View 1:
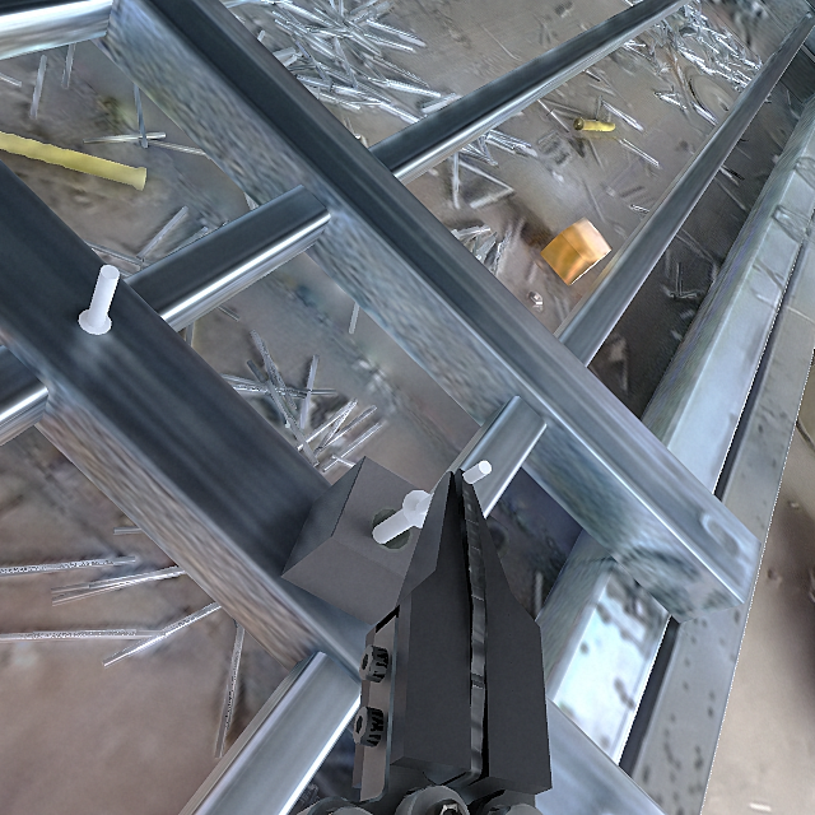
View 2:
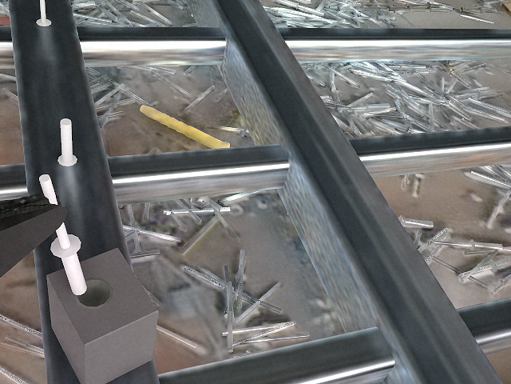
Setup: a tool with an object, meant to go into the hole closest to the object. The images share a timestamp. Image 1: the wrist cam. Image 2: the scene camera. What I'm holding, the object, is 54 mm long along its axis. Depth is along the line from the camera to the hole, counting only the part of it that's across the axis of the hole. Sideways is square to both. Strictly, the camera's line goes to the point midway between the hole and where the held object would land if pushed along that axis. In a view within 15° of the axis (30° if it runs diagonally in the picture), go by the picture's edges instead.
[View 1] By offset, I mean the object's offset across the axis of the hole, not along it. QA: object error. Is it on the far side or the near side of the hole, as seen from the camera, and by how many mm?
Near side, 4.6 mm
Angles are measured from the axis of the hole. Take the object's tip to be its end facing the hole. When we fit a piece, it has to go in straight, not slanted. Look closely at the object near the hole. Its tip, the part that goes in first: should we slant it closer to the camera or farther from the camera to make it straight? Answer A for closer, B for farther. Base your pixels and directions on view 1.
A
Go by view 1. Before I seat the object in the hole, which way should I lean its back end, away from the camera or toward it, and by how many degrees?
Away from the camera, by 9 degrees.
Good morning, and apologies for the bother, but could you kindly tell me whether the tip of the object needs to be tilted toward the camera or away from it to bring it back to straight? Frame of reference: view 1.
Toward
